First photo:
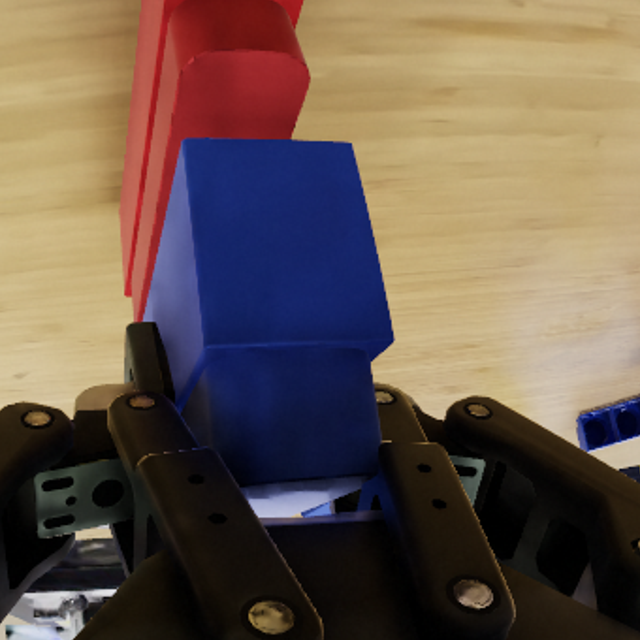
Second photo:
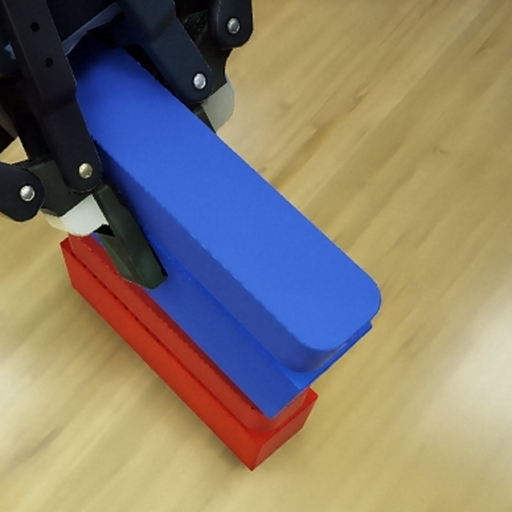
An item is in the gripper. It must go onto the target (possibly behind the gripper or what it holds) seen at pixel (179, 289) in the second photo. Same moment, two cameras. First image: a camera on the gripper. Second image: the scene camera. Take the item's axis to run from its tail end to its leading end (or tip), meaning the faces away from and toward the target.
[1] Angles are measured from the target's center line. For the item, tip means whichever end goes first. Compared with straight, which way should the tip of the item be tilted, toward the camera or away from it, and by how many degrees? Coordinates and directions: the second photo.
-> Toward the camera, 6°
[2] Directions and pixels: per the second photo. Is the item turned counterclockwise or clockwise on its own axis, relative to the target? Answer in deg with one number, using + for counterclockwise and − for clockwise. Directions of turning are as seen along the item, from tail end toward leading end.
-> +1
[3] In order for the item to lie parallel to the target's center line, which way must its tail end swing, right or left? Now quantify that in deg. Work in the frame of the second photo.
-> Left, 6°
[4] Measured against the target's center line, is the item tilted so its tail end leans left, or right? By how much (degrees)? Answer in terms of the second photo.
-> Right, 6°
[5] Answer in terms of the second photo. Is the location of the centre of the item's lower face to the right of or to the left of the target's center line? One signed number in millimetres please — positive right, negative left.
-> 0
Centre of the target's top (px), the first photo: (204, 235)
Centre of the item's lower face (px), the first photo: (211, 287)
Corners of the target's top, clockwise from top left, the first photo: (181, 46), (321, 56), (215, 346), (131, 347)
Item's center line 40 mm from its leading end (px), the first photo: (226, 444)
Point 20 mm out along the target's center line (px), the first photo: (213, 300)
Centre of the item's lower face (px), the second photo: (178, 267)
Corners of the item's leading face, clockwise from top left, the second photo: (37, 179), (98, 133), (333, 363), (270, 420)
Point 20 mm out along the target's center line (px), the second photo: (179, 261)
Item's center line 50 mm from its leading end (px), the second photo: (196, 194)
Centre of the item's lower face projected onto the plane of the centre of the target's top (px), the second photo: (179, 289)
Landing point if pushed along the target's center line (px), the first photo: (204, 235)
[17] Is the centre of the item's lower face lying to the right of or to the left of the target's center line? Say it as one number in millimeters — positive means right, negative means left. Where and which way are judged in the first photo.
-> 0
